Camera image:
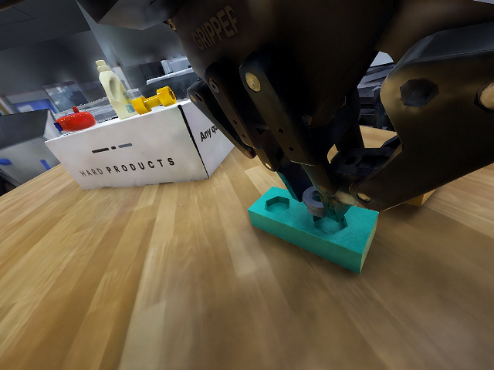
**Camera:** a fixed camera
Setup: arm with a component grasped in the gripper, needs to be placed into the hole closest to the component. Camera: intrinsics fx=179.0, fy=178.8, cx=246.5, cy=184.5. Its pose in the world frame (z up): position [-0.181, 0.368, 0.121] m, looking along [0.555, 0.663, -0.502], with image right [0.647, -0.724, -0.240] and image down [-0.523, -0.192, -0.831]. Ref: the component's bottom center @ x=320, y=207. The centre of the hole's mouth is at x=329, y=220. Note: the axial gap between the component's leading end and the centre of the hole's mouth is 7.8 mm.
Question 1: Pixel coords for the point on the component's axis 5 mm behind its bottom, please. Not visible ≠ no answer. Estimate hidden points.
x=320, y=202

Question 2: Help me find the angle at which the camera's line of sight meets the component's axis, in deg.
46 deg

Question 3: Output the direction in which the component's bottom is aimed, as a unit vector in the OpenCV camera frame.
[0.23, 0.79, 0.57]

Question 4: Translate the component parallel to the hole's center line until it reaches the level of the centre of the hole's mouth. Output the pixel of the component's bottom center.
x=320, y=215

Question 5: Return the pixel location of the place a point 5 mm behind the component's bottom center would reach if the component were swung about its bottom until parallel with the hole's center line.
x=319, y=202

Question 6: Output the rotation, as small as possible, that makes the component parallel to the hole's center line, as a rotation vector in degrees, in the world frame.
[-3, 3, 0]

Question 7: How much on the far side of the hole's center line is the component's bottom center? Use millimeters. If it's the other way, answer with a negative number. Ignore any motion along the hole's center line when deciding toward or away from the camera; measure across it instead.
5

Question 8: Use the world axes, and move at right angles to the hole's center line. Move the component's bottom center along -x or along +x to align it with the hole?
-x

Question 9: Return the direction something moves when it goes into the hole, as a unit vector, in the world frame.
[0.00, 0.00, -1.00]

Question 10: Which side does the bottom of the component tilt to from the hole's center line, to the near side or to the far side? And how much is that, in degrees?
Far side, 4 deg

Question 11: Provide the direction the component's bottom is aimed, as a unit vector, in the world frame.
[0.05, 0.06, -1.00]
